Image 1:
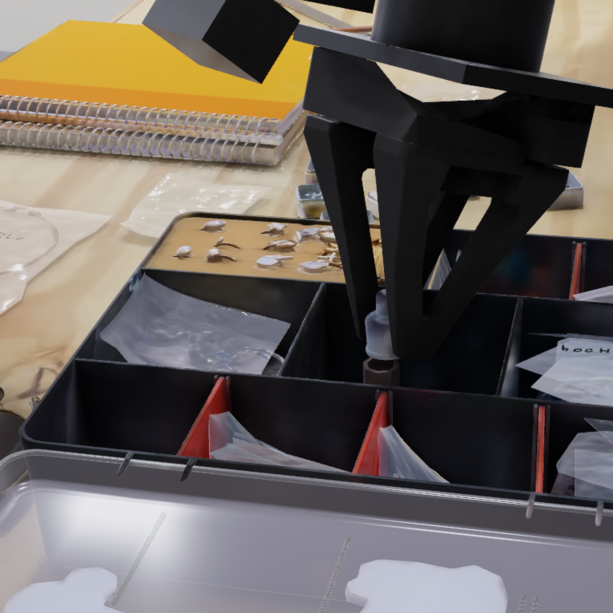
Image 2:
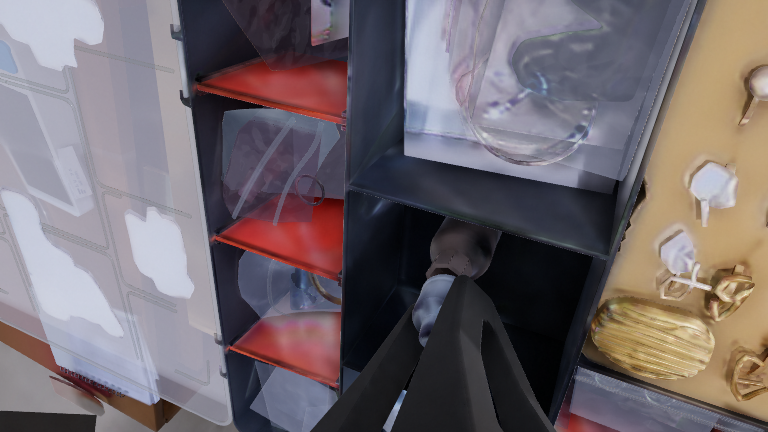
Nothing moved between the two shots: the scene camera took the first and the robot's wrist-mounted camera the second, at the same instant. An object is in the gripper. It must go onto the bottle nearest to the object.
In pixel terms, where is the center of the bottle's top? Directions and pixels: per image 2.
(445, 280)

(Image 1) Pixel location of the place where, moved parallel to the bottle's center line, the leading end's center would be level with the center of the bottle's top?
(390, 360)

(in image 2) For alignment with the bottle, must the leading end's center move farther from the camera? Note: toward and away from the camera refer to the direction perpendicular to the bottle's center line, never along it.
No

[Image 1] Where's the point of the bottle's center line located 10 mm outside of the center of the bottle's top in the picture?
(381, 338)

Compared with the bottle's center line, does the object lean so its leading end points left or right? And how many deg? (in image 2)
2.0° left

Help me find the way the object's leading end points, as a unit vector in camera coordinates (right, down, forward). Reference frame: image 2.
[0.35, -0.41, 0.84]

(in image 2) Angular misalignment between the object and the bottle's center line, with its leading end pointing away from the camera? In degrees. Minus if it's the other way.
4.9

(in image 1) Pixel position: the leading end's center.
(390, 350)

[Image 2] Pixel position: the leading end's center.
(448, 297)

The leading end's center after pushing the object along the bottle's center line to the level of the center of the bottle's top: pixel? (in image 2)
(453, 289)

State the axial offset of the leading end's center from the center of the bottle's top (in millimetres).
4.2

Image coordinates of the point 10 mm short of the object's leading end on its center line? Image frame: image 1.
(388, 323)

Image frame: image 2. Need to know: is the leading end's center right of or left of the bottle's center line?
Right

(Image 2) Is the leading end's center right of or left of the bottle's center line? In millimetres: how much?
3.5 mm right

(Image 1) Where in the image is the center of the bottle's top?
(381, 364)

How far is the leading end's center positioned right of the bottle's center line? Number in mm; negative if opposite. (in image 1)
3.1

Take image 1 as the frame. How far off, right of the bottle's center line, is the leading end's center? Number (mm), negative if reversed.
3.1

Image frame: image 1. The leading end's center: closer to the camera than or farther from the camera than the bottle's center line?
Farther

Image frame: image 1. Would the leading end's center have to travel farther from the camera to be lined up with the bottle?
No
